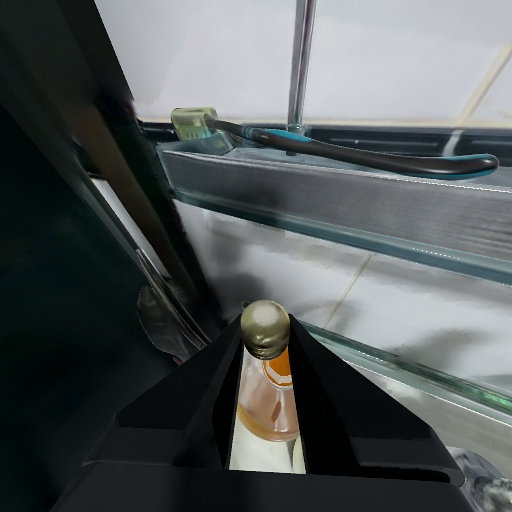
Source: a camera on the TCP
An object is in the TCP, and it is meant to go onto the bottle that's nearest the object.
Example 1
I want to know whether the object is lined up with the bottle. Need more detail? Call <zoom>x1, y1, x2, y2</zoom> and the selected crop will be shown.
<zoom>210, 290, 340, 420</zoom>
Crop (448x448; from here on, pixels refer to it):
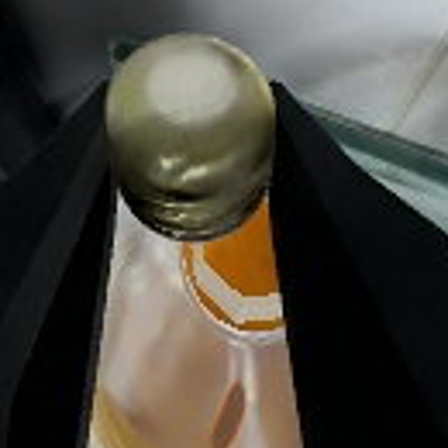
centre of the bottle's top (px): [255, 227]
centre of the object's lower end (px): [191, 153]
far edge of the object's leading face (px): [204, 80]
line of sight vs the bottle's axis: 15°
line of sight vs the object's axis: 20°
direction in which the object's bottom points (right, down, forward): [0.04, 0.71, 0.70]
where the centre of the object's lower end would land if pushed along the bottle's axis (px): [191, 163]

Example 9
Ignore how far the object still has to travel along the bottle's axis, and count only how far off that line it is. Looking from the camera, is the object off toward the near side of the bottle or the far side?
Far side

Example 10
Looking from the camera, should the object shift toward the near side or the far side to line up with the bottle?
Near side

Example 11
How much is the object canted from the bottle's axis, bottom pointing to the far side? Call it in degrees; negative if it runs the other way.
-1

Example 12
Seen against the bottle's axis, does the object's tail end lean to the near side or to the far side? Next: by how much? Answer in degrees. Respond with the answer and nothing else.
far side, 1°

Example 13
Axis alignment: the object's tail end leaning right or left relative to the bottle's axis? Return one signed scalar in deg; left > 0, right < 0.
1

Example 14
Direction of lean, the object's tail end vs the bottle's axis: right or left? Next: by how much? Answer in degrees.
left, 1°
